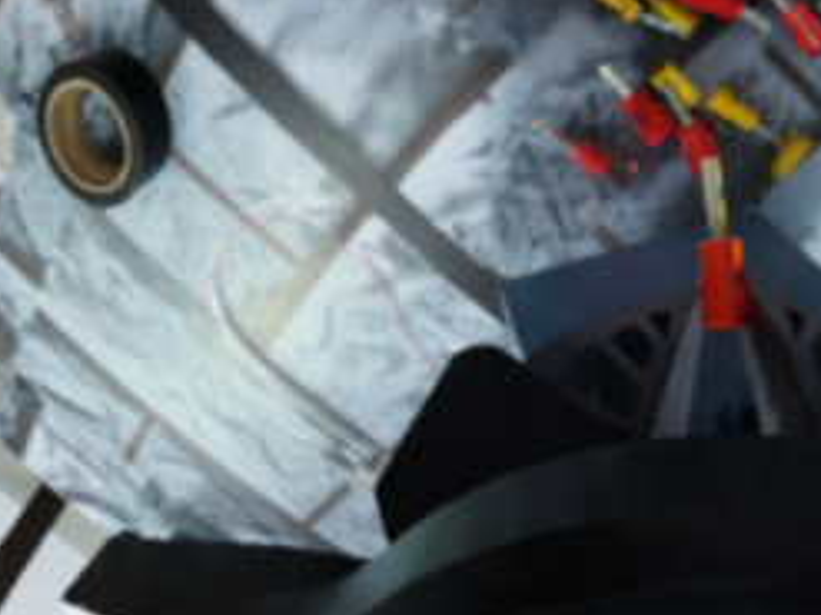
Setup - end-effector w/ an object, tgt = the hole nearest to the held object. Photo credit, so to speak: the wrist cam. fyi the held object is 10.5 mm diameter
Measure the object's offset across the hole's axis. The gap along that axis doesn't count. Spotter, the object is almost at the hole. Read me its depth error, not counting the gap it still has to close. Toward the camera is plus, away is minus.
+3 mm
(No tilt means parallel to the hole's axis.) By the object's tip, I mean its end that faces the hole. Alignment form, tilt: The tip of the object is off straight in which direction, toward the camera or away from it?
The tip is off straight by 24° toward the camera.
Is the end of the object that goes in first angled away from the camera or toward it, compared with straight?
toward
